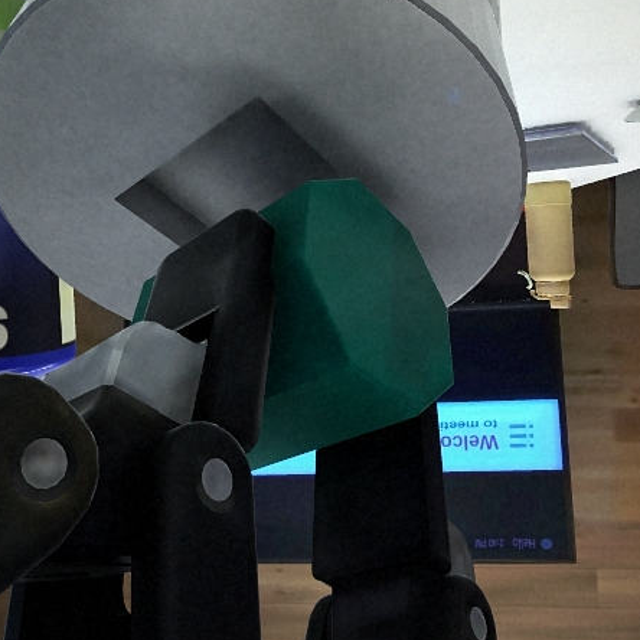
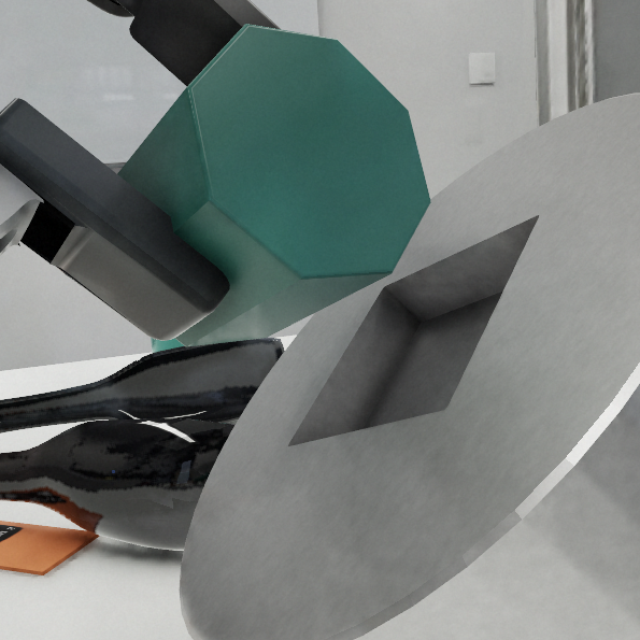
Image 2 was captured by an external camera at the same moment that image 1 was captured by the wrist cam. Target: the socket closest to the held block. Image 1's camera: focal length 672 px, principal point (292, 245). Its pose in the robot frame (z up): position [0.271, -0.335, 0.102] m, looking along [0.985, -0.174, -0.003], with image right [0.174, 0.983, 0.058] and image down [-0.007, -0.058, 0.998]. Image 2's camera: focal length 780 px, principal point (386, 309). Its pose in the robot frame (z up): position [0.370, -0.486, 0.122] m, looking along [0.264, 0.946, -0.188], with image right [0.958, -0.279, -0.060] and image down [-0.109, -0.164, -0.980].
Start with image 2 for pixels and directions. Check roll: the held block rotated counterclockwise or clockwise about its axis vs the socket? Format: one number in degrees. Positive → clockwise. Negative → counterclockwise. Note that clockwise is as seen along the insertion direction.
-1

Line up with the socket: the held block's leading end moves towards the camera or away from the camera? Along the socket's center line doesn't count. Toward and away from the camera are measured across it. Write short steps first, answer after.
Image 2: leading end at (341, 275), socket at (408, 335)
Image 1: leading end at (298, 250), socket at (249, 208)
Let g be the gap along the axis, d the offset away from image 2's camera, and s the offset downward in image 2
s ≈ 0.4 mm
In image 2 it looks 15.3 mm out along the axis: 0.93 g + 0.36 d = 15.3
In image 1 it looks 10.6 mm across the axis (right is positive): 0.96 d - 0.26 s = 10.6
Solving: g = 12.1 mm, d = 11.1 mm
=> towards

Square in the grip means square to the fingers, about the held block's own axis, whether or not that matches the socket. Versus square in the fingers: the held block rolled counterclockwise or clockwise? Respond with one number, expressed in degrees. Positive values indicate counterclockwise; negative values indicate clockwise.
1

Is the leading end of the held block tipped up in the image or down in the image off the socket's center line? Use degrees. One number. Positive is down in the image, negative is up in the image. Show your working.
Leading end at (341, 275)
30 mm back along its center line: (204, 155)
If it were straight, that would be at (208, 150)
The difference has a component of 6.3 px down in the image
At about 6.28 px/mm, that's 6.3 / 6.28 = 1.0 mm
Its rear end leans asin(1.0 / 30) = 2° that way, so its leading end points up in the image
=> -2
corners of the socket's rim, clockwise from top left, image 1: (113, 199), (257, 95), (387, 218), (243, 292)
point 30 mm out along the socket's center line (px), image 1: (229, 328)
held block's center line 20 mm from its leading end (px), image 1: (289, 335)
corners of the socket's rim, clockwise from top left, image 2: (383, 287), (540, 214), (446, 409), (286, 446)
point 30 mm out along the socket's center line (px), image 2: (272, 207)
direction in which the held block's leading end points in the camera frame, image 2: [0.71, 0.62, 0.32]
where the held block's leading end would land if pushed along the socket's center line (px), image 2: (390, 321)
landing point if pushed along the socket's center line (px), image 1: (302, 206)
